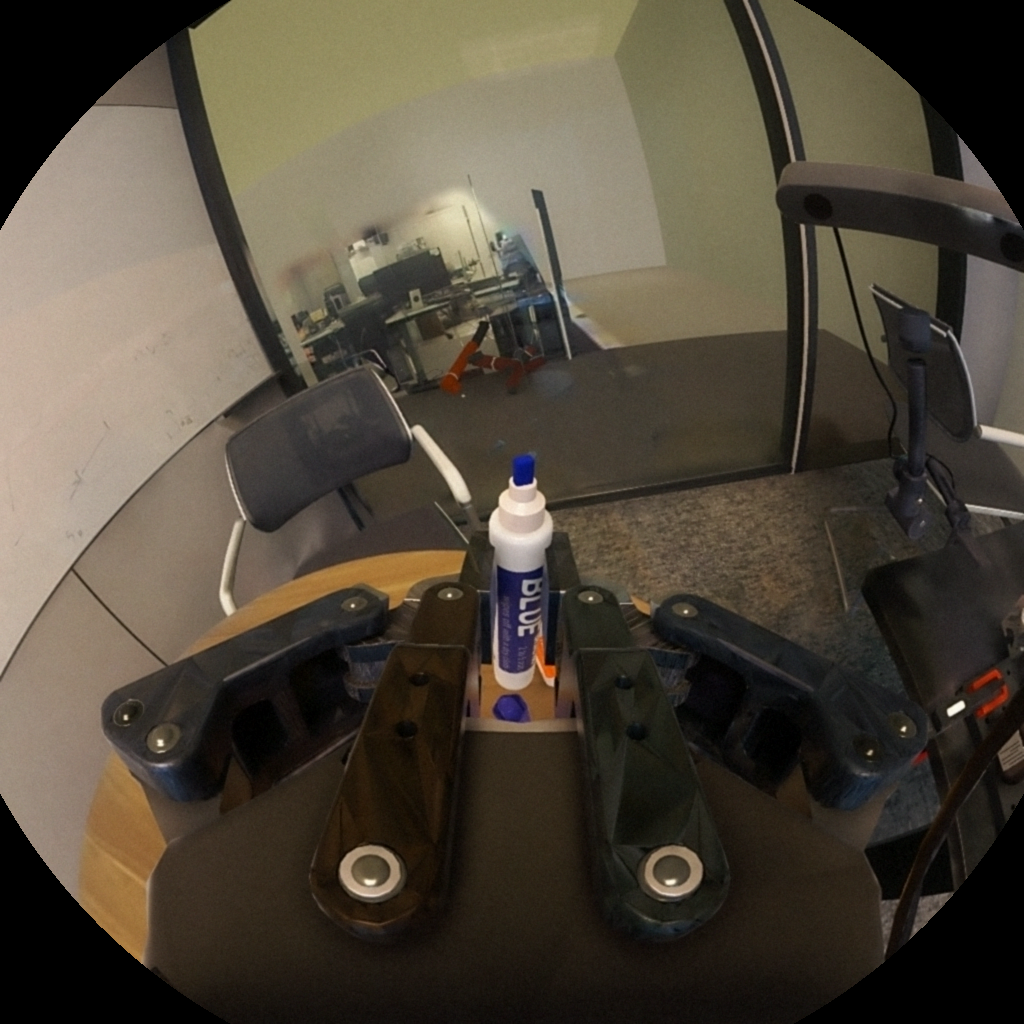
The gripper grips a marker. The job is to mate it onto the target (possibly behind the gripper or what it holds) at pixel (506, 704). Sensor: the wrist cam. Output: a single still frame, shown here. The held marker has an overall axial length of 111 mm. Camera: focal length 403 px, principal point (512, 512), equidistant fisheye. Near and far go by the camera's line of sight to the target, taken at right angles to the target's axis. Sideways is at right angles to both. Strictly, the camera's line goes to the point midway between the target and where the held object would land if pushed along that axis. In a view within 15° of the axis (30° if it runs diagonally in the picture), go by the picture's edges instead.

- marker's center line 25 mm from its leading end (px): (515, 645)
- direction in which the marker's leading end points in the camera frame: [-0.02, 0.75, 0.66]
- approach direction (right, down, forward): [0.25, 0.76, 0.60]
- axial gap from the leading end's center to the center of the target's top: 40.9 mm
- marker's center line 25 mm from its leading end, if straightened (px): (498, 644)
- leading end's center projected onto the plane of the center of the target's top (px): (533, 708)
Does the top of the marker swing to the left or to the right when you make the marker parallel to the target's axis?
left
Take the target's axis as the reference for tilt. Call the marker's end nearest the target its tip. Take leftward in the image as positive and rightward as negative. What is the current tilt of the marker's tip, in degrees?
13°
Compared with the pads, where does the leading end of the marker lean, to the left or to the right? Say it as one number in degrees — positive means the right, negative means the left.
0
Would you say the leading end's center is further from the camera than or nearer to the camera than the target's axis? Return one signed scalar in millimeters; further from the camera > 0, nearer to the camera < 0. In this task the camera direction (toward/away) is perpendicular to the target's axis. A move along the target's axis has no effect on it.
-10.4
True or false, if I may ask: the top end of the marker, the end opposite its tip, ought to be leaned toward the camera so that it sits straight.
False
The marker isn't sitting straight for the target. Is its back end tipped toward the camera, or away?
Toward
